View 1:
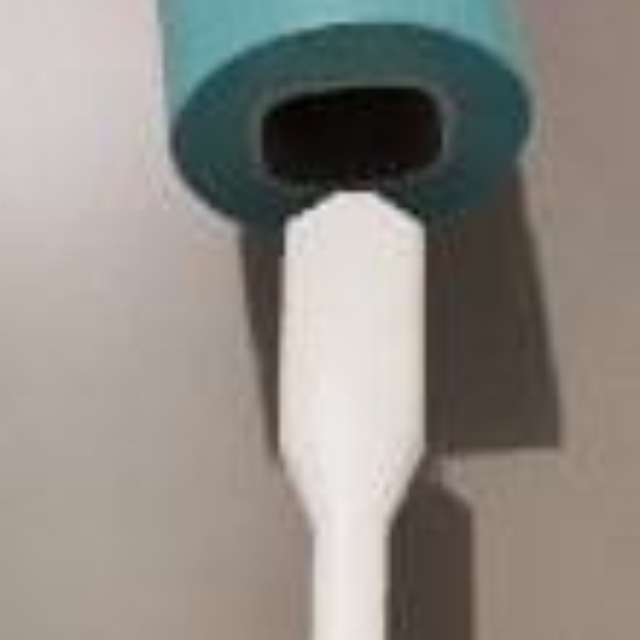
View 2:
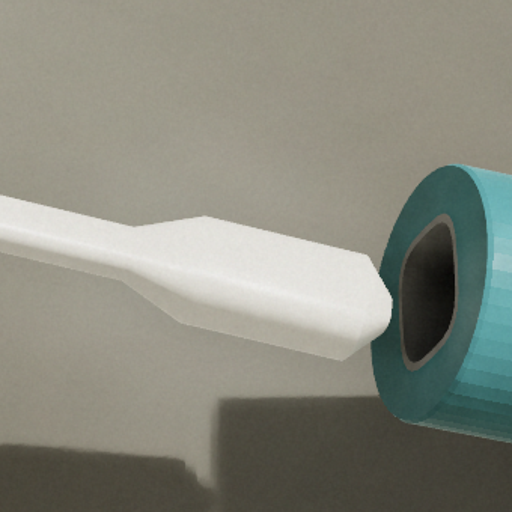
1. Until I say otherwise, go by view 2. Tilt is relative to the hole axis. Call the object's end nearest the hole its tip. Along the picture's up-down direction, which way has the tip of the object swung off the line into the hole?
Downward
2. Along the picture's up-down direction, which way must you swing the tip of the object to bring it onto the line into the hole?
Upward
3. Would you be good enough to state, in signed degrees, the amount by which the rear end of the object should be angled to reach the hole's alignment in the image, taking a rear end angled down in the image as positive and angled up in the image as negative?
+2°
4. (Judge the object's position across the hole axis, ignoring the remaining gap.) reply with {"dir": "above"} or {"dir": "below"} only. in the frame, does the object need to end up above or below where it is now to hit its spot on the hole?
{"dir": "above"}
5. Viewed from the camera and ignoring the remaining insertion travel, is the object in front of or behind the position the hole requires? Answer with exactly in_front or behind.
behind
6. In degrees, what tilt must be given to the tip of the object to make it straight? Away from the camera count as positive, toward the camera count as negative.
+9°
